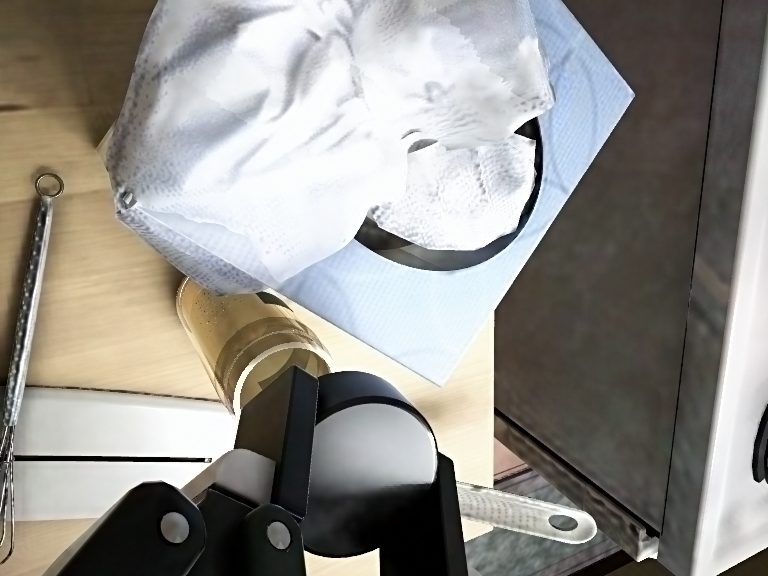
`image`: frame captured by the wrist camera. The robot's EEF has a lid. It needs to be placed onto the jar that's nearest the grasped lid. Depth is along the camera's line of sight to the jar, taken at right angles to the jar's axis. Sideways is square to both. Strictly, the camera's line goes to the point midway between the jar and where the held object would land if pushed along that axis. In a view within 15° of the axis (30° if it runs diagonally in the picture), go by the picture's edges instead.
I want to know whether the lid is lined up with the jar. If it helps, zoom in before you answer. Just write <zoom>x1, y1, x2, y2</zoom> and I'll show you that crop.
<zoom>130, 156, 550, 576</zoom>
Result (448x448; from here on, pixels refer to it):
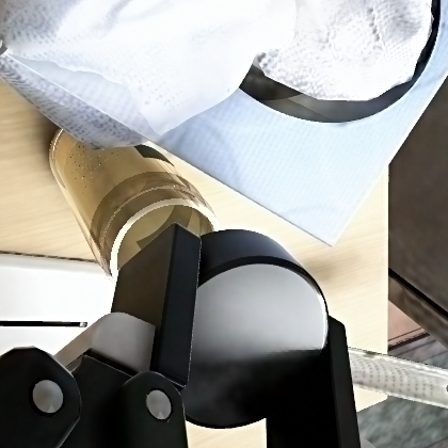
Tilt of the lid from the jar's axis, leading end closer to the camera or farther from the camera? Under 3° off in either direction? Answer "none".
farther
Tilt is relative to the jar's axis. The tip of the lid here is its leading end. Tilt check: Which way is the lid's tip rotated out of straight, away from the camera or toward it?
The tip is rotated 4° away from the camera.
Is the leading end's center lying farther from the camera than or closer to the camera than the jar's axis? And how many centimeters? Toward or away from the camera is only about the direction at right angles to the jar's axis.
1.09 cm closer
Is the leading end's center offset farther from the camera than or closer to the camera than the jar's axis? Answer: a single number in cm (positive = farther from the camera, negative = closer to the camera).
-1.09
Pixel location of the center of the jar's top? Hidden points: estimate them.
(169, 253)
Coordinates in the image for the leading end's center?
(222, 311)
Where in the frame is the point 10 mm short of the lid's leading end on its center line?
(236, 332)
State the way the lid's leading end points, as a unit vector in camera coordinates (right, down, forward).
[-0.39, -0.24, 0.89]
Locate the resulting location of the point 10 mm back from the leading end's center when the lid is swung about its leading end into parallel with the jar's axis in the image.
(239, 334)
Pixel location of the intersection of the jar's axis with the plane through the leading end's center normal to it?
(235, 346)
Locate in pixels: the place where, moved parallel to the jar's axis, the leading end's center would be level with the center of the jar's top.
(157, 224)
